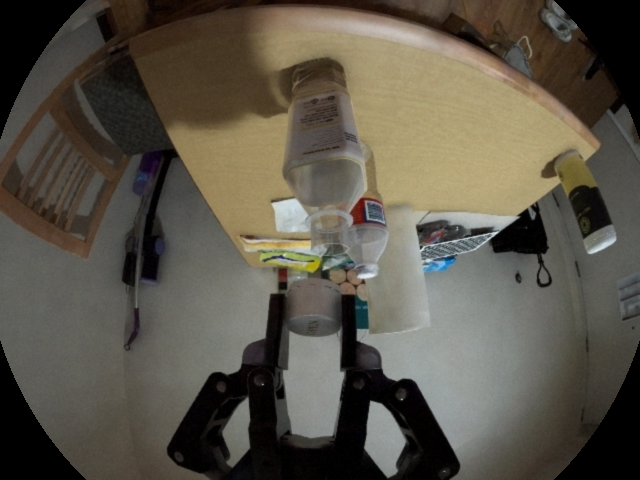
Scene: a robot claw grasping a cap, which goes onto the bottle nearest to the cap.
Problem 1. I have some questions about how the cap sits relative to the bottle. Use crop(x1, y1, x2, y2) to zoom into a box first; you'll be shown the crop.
crop(220, 180, 390, 350)
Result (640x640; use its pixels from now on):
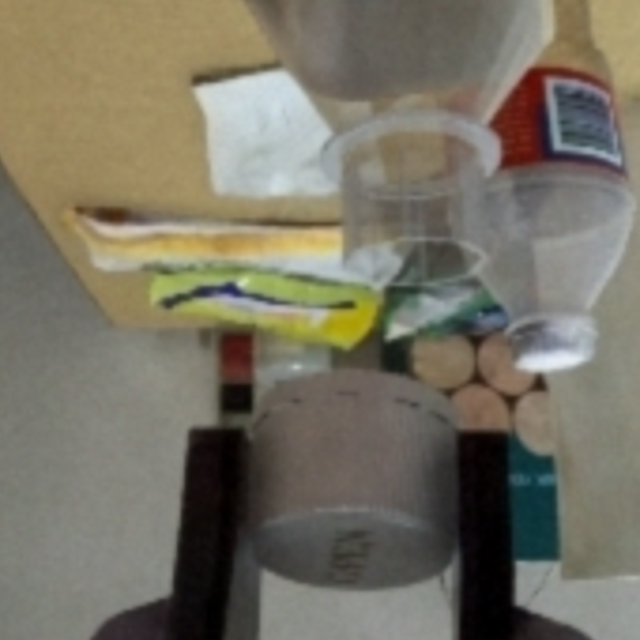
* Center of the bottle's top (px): (416, 263)
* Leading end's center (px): (357, 425)
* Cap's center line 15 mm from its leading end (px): (352, 517)
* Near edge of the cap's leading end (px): (354, 368)
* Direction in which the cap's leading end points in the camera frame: [0.04, -0.73, 0.68]
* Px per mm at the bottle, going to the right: 5.8
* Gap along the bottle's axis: 29.6 mm
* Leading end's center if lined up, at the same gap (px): (424, 435)
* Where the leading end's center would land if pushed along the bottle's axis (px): (353, 240)
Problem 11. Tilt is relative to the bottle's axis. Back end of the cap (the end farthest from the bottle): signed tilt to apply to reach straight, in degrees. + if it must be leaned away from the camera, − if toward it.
20°
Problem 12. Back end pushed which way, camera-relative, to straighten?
Away from the camera.
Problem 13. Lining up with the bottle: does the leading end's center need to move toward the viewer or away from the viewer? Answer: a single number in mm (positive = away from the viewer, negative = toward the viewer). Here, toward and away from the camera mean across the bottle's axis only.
11.8
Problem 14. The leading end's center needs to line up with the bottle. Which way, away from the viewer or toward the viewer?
Away
